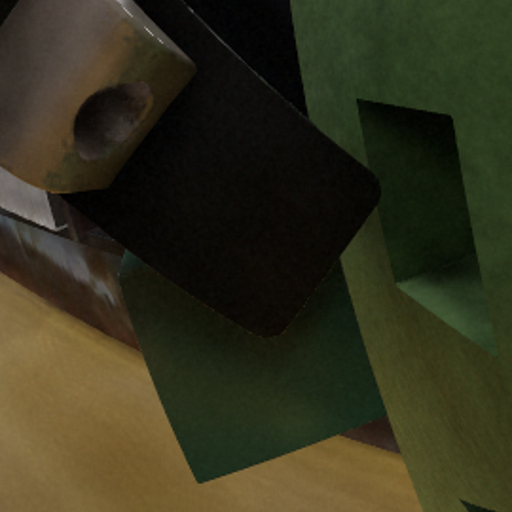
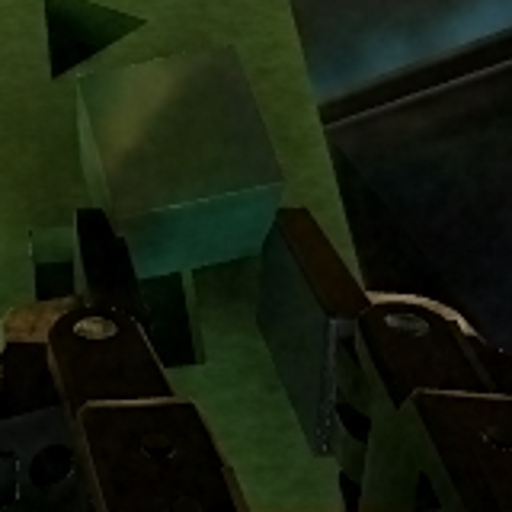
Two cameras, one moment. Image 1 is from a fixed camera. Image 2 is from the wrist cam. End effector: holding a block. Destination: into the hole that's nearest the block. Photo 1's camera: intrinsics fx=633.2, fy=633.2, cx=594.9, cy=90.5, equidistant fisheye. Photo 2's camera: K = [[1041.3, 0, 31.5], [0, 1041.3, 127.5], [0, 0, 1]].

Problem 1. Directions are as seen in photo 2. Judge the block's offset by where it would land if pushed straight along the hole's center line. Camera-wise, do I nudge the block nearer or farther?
nearer
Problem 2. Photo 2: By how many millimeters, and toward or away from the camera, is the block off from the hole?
12.7 mm away from the camera.
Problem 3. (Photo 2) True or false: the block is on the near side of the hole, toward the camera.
False
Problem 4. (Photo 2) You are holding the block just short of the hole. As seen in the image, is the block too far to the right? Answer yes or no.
Yes
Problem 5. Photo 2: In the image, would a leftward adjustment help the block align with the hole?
Yes
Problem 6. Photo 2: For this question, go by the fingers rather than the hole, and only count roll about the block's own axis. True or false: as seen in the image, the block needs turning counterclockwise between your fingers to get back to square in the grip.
False
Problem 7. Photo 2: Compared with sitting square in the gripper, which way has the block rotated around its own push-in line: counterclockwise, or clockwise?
It has rotated counterclockwise, by 11.0 degrees.
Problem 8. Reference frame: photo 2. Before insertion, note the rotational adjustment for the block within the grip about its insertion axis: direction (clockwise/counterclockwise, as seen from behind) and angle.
Clockwise, 11.0°
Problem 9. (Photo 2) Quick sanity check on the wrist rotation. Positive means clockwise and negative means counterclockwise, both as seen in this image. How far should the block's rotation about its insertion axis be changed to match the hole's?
7.7°
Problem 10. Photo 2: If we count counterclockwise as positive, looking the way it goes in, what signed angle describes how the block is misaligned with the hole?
7.7°
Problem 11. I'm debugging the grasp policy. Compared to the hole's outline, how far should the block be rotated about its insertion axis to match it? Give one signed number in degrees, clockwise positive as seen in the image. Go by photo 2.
7.7°
